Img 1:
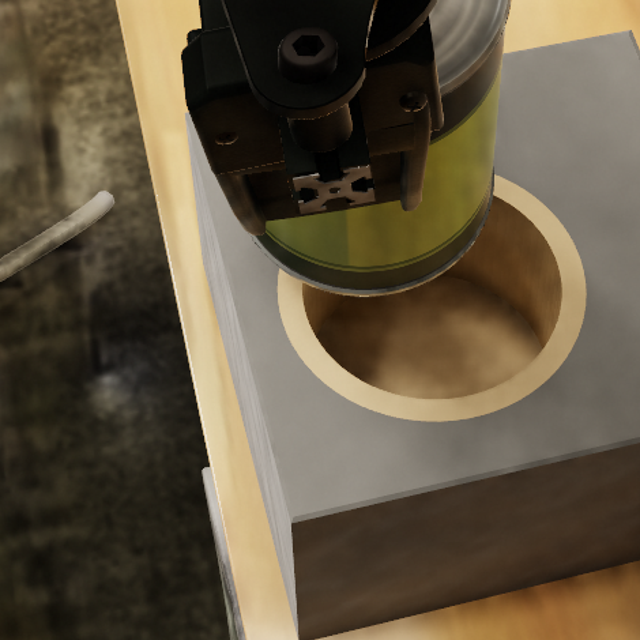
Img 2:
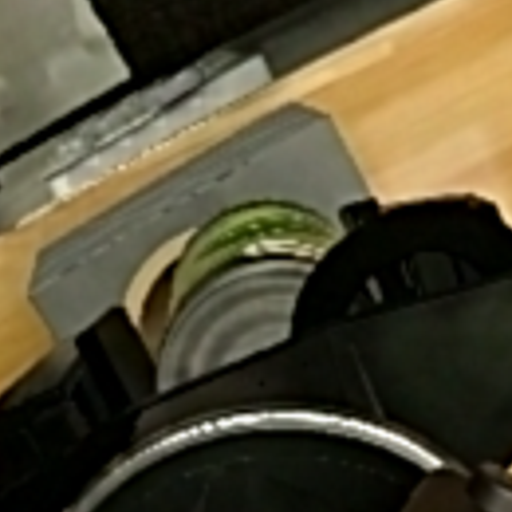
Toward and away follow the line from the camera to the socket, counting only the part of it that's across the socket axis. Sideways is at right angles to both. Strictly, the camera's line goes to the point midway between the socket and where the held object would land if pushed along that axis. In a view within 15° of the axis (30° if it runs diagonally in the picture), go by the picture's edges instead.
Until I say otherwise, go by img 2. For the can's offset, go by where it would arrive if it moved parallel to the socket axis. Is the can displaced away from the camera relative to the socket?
No
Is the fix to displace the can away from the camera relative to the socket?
Yes
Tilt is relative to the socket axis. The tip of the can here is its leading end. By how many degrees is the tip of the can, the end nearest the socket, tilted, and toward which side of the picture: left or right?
7° to the right
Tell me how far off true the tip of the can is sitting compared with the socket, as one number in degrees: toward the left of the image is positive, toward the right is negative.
-7°
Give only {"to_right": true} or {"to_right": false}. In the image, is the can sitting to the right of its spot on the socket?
{"to_right": true}
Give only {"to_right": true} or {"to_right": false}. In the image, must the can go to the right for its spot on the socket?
{"to_right": false}
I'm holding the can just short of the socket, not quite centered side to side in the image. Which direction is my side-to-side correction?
Leftward.
